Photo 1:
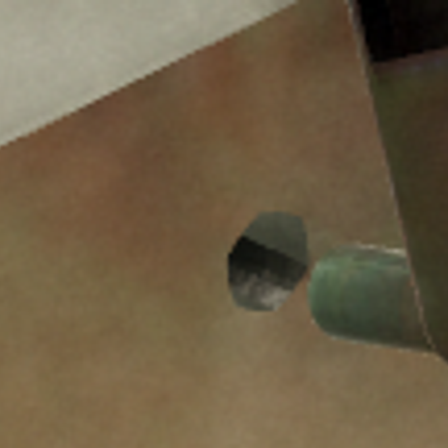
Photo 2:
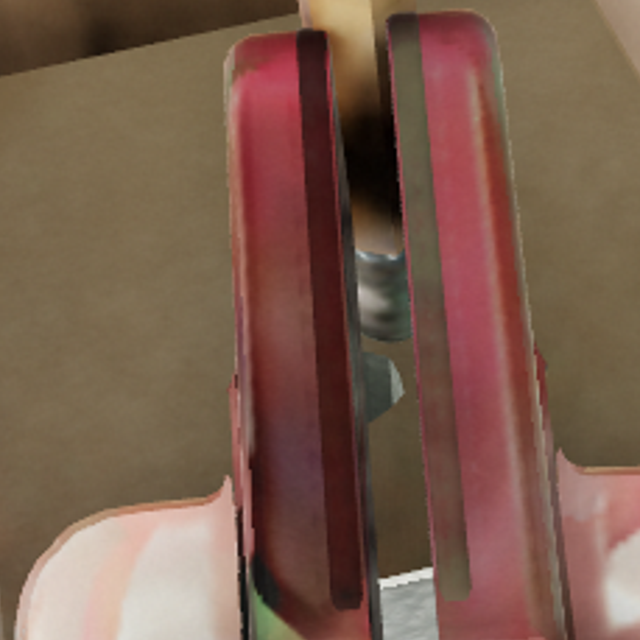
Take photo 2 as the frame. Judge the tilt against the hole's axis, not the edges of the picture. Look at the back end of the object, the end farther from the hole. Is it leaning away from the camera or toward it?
Toward it
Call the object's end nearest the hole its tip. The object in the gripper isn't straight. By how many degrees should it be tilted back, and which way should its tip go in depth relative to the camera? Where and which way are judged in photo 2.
10°, tip toward the camera
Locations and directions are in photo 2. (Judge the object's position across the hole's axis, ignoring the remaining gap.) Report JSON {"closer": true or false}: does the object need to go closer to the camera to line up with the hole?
{"closer": false}
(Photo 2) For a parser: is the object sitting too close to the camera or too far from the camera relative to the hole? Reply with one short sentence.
It is too close to the camera.
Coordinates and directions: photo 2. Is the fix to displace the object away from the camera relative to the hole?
Yes
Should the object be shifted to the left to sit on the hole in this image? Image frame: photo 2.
Yes
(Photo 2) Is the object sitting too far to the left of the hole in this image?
No
